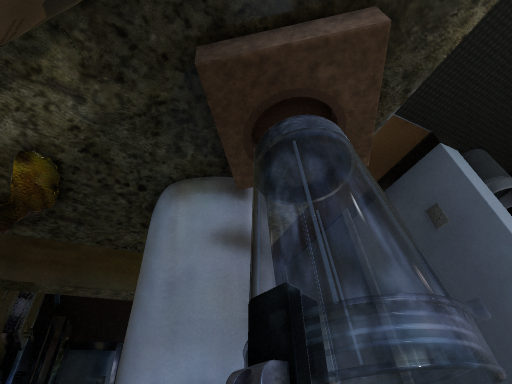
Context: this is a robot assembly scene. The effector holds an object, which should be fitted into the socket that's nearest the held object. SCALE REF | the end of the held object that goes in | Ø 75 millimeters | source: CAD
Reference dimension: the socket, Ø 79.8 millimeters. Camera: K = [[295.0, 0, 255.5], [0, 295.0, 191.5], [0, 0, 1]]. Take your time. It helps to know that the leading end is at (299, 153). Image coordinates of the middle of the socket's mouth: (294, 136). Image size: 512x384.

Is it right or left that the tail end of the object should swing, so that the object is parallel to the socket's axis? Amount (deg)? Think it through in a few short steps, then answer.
Leading end at (299, 153)
50 mm back along its center line: (312, 200)
If it were straight, that would be at (313, 202)
The difference has a component of 0.2 px left
At about 1.53 px/mm, that's 0.2 / 1.53 = 0.1 mm
Its tail end leans asin(0.1 / 50) = 0° that way
Answer: 0°
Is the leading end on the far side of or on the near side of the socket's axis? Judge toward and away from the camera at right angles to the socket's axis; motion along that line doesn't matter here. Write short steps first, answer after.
Leading end at (299, 153), socket at (294, 136)
Gap along the axis ≈ 41.6 mm
Pushed straight in, it lands at (290, 122)
Its miss has a component of 14.8 px to the near side
Scale that way ≈ 0.89 px/mm
Offset = 14.8 / 0.89 = 16.6 mm
Answer: near side
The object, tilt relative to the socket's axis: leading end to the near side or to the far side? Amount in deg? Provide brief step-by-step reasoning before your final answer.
Leading end at (299, 153)
50 mm back along its center line: (312, 200)
If it were straight, that would be at (313, 202)
The difference has a component of 2.3 px to the near side
At about 0.92 px/mm, that's 2.3 / 0.92 = 2.5 mm
Its tail end leans asin(2.5 / 50) = 3° that way, so its leading end points to the far side
Answer: far side, 3°
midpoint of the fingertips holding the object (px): (283, 298)
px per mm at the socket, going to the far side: 0.9
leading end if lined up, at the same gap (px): (303, 167)
